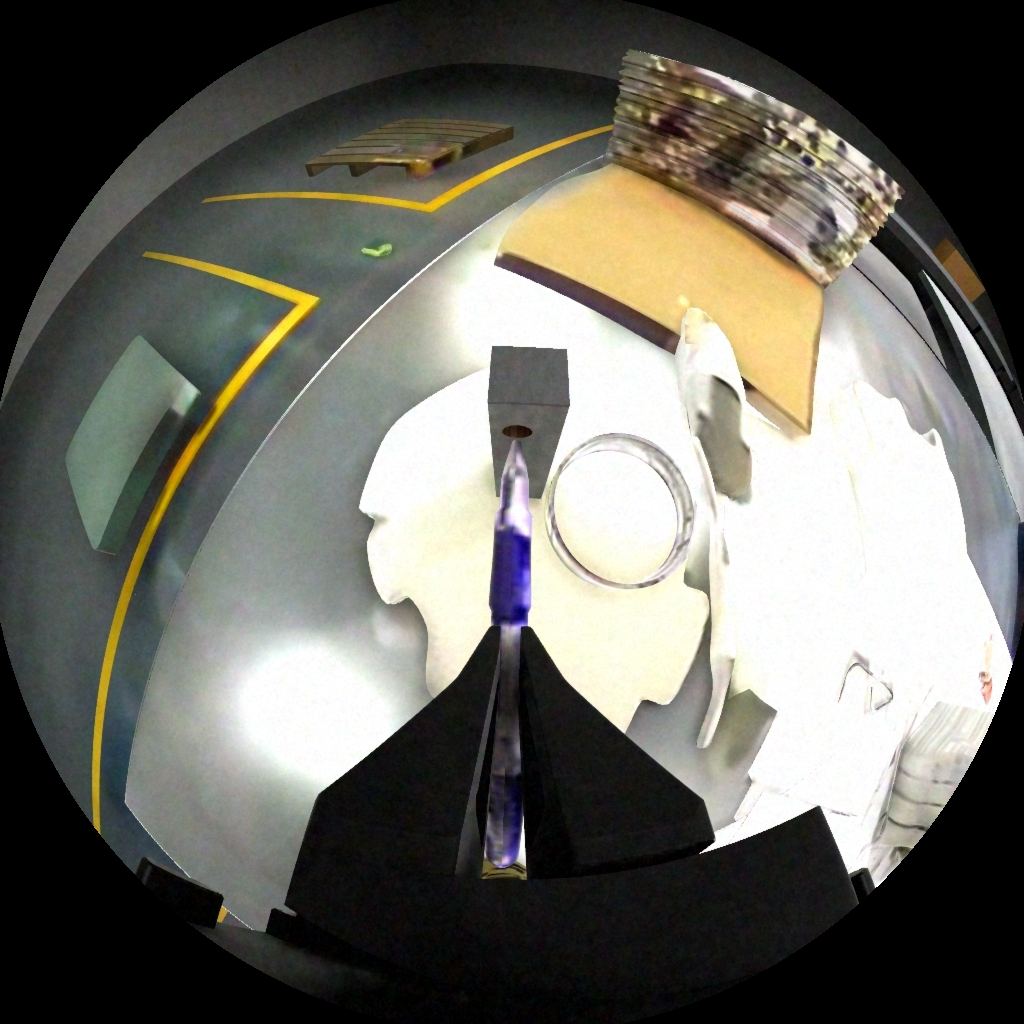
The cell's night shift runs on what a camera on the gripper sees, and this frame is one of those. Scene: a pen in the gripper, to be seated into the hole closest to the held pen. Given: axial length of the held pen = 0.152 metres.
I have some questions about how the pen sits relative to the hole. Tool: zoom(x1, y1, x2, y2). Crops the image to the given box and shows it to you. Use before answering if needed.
zoom(450, 380, 610, 540)
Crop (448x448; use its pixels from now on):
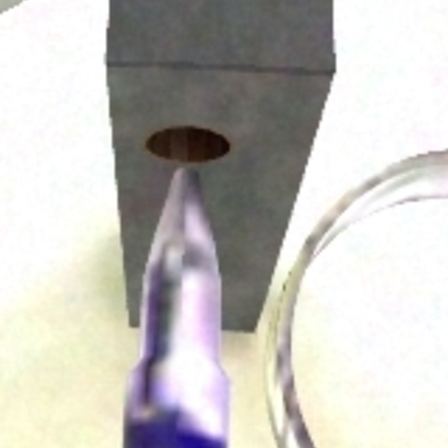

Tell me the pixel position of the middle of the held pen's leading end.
x=186, y=172

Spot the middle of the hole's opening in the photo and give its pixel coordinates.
x=188, y=146

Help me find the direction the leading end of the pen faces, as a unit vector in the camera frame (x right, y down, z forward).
[0.03, -0.97, 0.25]

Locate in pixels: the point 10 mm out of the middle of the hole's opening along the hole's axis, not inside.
x=185, y=221

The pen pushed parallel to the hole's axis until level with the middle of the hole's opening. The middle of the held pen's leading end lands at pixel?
x=187, y=157

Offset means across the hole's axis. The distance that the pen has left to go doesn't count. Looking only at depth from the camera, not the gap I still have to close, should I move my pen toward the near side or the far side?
Toward the near side.

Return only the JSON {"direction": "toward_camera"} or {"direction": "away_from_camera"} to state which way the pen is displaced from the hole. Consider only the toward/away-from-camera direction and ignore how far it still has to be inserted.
{"direction": "away_from_camera"}
